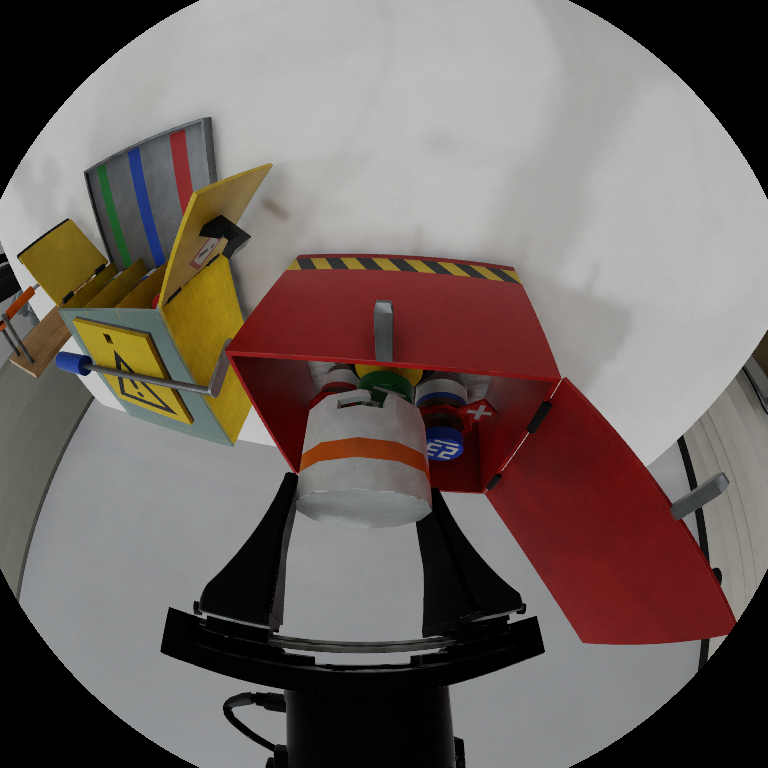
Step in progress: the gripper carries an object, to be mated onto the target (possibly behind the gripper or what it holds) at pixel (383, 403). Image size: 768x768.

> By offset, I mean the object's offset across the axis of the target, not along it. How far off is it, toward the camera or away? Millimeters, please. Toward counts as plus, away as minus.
-5 mm
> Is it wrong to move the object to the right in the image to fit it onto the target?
No
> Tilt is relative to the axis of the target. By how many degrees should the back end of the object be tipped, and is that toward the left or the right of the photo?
8°, toward the left.
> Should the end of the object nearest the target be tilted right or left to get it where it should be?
right
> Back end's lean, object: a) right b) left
a
